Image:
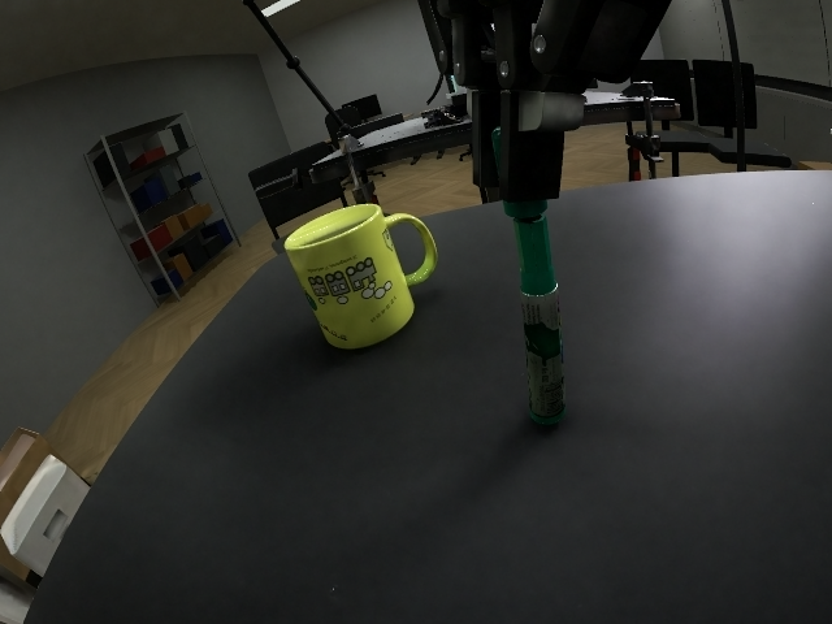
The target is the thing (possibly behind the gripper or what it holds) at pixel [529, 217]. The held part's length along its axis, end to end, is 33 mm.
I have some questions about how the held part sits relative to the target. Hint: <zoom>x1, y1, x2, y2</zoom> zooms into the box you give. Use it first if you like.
<zoom>460, 150, 590, 280</zoom>
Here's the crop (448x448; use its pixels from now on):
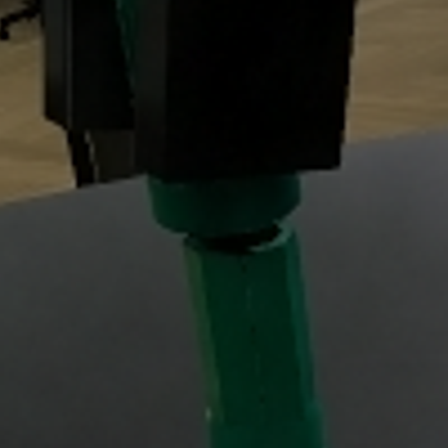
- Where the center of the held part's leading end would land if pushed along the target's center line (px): [229, 231]
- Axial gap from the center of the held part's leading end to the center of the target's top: 3.4 mm
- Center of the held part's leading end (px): [225, 203]
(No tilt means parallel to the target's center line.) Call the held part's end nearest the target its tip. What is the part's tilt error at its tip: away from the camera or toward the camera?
The tip is off by 5° away from the camera.
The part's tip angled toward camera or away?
away
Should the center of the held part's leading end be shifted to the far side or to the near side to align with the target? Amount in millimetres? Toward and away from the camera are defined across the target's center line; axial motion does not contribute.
Near side, 1.4 mm
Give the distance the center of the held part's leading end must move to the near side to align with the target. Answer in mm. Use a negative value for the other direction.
+1.4
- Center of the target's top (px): [239, 234]
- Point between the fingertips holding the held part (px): [179, 139]
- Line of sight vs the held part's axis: 65°
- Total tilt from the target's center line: 5°
